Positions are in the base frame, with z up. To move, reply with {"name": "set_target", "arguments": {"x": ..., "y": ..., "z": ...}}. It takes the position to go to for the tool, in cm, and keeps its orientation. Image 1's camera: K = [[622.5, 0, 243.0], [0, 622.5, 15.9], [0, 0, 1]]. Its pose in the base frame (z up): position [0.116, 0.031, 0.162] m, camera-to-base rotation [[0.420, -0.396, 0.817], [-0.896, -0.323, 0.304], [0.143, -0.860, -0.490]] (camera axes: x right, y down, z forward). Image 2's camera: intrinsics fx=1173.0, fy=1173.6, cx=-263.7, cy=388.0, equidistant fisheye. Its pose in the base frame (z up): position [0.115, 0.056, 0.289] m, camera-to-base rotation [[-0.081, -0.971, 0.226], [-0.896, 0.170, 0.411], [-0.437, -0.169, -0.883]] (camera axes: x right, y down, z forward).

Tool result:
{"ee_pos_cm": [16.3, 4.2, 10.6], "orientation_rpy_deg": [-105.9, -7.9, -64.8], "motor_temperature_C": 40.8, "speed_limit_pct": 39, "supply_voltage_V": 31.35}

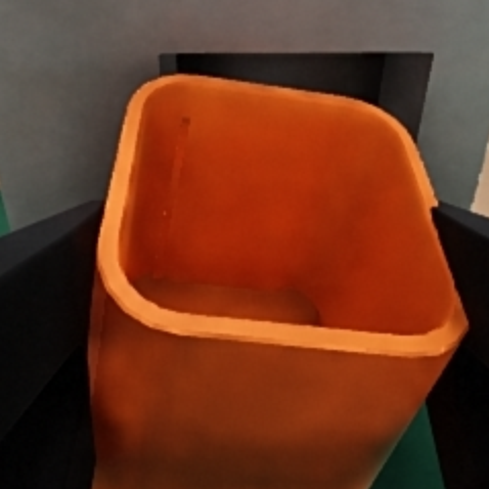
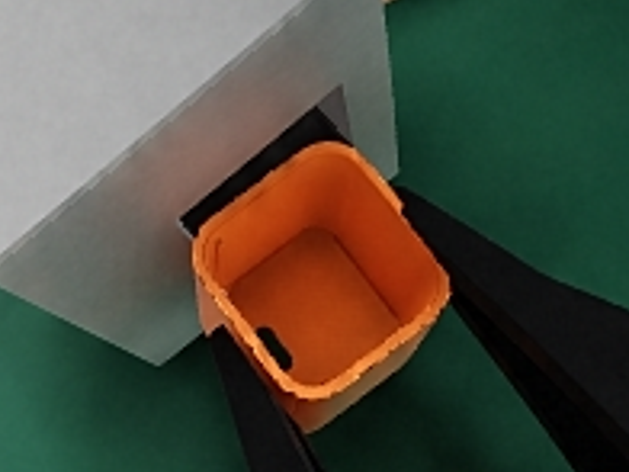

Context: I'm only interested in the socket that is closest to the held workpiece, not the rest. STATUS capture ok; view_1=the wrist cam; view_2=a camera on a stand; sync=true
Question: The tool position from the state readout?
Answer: [16.3, 4.2, 10.6]
